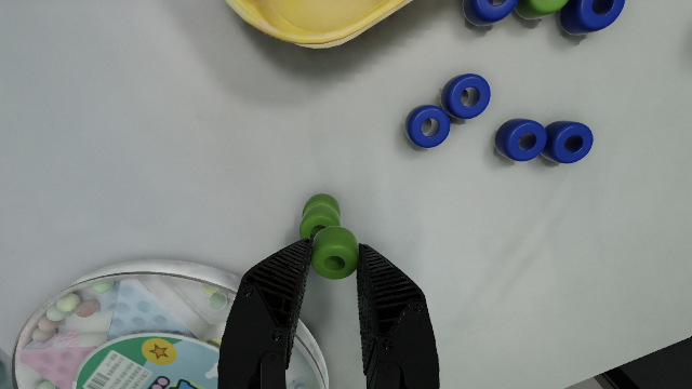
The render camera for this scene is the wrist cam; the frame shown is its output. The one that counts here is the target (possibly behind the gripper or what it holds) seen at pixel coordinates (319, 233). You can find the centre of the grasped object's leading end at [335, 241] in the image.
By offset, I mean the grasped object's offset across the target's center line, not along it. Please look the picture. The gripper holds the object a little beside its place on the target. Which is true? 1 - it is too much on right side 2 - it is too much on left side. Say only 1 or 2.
1
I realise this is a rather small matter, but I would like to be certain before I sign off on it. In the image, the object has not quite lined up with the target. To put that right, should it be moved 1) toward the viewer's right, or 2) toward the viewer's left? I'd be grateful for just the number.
2
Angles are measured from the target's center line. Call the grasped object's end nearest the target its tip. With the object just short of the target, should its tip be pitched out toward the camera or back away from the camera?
Back away from the camera
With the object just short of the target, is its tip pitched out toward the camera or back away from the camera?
Out toward the camera
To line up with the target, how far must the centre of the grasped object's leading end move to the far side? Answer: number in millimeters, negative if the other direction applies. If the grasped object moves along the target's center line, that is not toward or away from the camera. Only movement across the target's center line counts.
2
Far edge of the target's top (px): [317, 251]
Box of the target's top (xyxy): [299, 215, 339, 251]
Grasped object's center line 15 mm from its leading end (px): [334, 259]
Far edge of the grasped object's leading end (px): [333, 257]
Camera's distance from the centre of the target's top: 20.2 cm
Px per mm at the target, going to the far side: 1.4
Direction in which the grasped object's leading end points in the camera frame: [0.01, -0.52, 0.85]
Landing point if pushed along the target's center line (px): [336, 233]
